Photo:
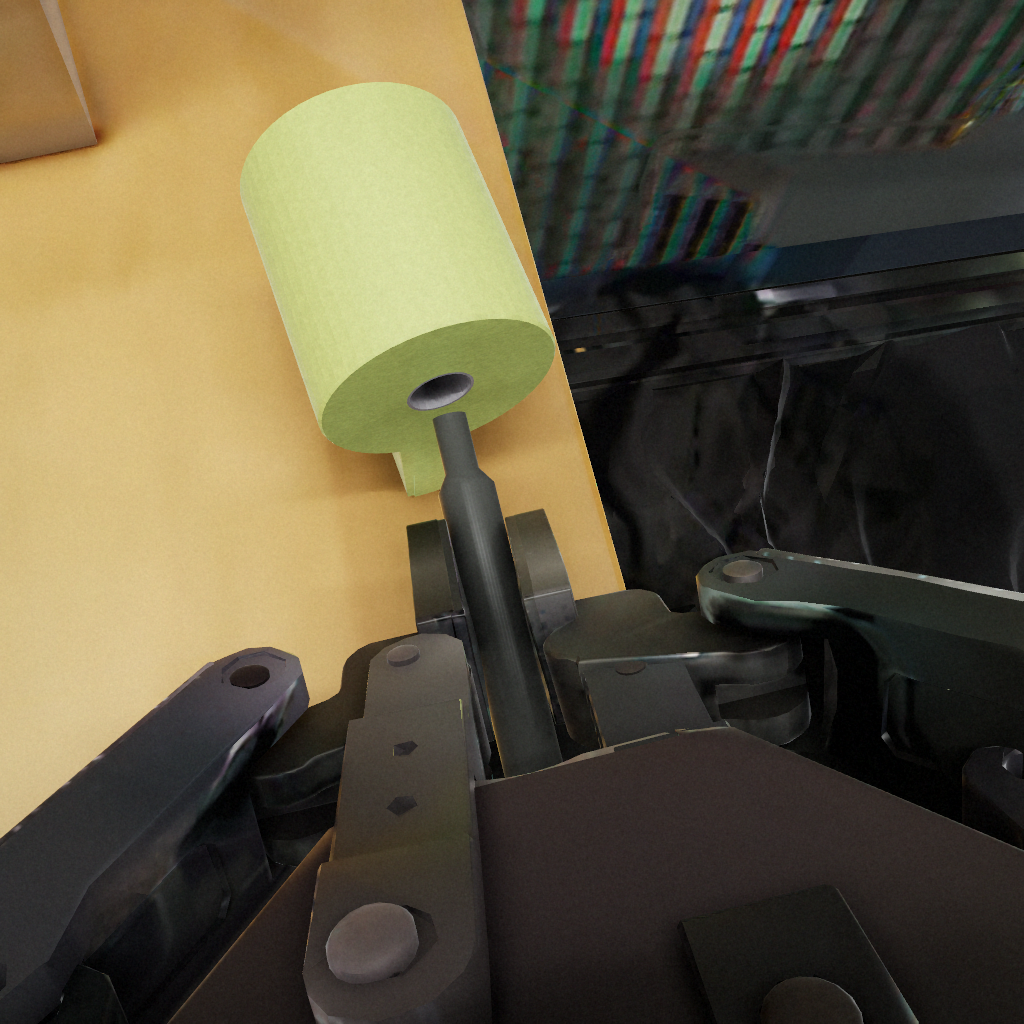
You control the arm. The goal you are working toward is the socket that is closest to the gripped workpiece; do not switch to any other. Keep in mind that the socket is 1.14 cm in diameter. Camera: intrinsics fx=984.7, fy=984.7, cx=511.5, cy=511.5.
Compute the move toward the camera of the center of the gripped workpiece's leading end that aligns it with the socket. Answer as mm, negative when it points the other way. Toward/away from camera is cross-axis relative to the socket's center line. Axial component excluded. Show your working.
Leading end at (448, 416), socket at (440, 391)
Gap along the axis ≈ 5.3 mm
Pushed straight in, it lands at (438, 391)
Its miss has a component of 1.6 px toward the camera
Scale that way ≈ 2.49 px/mm
Offset = 1.6 / 2.49 = 0.6 mm
Answer: -0.6
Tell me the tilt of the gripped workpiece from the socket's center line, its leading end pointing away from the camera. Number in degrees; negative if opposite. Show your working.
If it were straight, the gripped workpiece would be seen about 66° from end-on
It's seen about 77° from end-on
Its back end leans 77 - 66 = 11° away from the camera, so its leading end points toward the camera
Answer: -11
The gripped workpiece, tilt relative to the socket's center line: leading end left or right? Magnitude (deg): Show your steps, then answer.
Leading end at (448, 416)
50 mm back along its center line: (516, 700)
If it were straight, that would be at (554, 686)
The difference has a component of 41.3 px left
At about 6.14 px/mm, that's 41.3 / 6.14 = 6.7 mm
Its back end leans asin(6.7 / 50) = 8° that way, so its leading end points right
Answer: 8 degrees right
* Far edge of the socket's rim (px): (445, 404)
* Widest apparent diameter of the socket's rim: 65 px
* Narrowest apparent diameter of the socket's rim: 28 px
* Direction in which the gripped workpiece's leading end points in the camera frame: [-0.24, -0.96, 0.12]
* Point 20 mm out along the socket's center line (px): (479, 491)
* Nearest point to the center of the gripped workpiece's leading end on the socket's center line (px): (450, 417)
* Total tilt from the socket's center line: 13 degrees
